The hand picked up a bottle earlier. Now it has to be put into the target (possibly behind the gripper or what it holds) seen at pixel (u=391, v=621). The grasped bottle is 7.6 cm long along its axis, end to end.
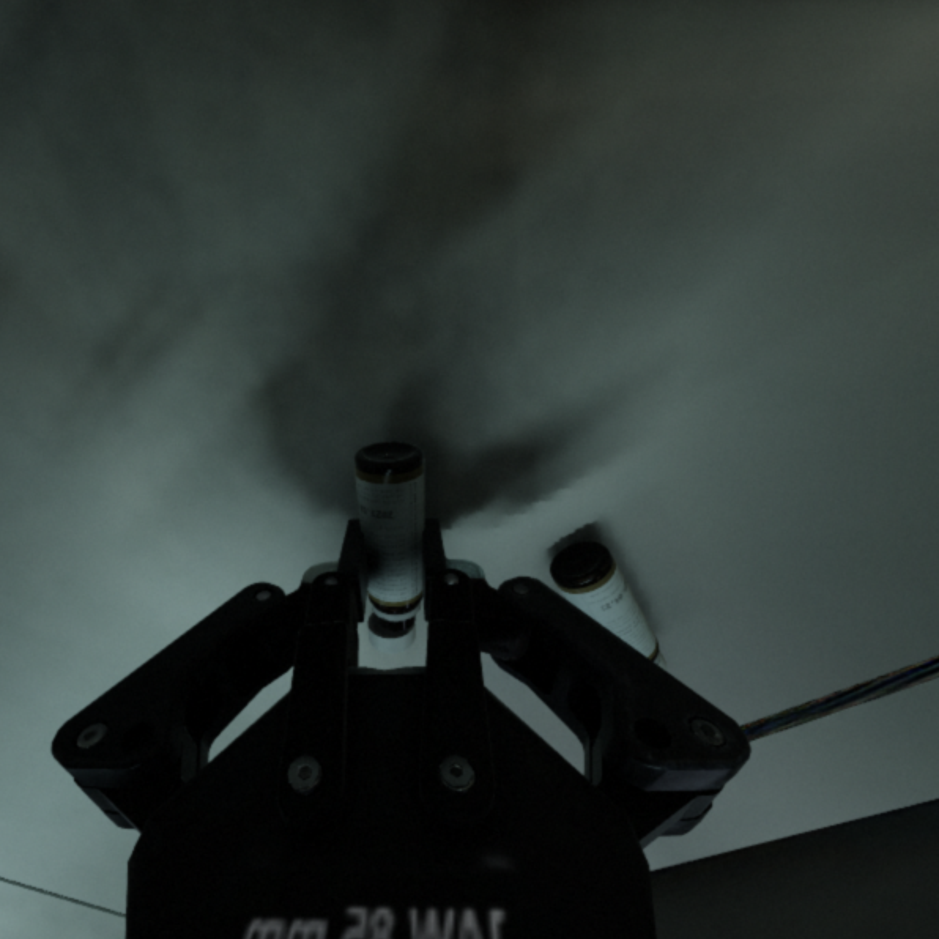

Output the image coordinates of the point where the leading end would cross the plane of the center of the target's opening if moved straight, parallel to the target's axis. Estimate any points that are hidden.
(397, 623)

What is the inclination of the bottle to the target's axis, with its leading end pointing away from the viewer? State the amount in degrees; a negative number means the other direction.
1

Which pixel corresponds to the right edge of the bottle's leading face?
(415, 617)

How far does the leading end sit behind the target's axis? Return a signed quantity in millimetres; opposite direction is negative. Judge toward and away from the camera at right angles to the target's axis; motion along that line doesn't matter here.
-2

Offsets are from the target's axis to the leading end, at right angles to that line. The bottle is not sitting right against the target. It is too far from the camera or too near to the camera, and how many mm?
Too near to the camera, by 2 mm.

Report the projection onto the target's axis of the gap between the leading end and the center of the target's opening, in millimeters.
3 mm

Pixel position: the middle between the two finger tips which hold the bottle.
(393, 538)

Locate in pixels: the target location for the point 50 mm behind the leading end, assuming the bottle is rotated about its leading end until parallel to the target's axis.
(392, 518)
